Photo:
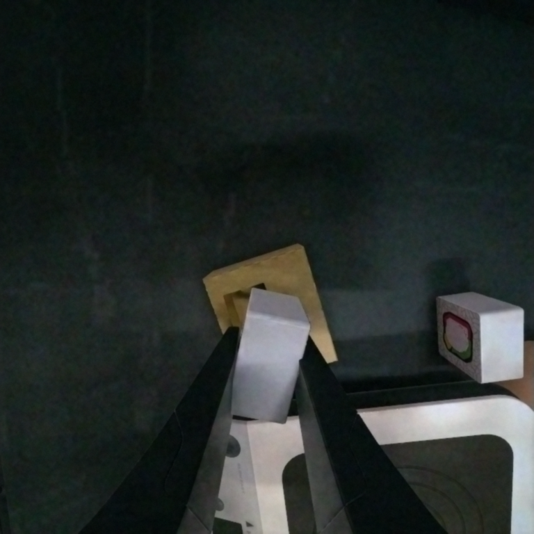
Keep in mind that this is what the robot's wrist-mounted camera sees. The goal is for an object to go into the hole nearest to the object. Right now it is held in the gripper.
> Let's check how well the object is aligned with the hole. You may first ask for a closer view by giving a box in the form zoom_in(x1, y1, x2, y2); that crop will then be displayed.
zoom_in(180, 260, 370, 450)
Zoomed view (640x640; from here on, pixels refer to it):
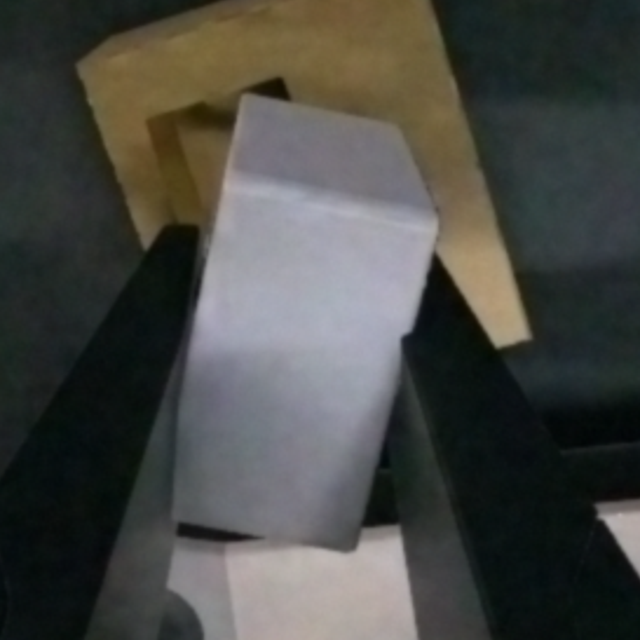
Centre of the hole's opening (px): (253, 214)
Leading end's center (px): (290, 238)
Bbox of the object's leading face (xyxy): [187, 89, 399, 378]
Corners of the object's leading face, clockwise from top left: (243, 89), (399, 122), (335, 378), (187, 348)
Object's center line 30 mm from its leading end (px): (291, 372)
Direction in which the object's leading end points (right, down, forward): [-0.01, -0.17, 0.99]
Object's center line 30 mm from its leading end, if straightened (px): (288, 368)
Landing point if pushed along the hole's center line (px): (291, 197)
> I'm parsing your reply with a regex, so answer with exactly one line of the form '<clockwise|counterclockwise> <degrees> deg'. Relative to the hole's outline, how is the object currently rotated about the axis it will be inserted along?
clockwise 30 deg
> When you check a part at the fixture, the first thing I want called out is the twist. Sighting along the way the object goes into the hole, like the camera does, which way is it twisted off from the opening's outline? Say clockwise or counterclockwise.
clockwise
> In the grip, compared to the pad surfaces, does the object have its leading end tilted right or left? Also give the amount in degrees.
0 degrees
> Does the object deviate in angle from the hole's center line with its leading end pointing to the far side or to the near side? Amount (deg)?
Near side, 1 degree
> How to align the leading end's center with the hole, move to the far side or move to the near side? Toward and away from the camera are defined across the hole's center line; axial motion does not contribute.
Far side
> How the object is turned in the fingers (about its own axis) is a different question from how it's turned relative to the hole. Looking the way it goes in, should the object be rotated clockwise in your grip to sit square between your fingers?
No
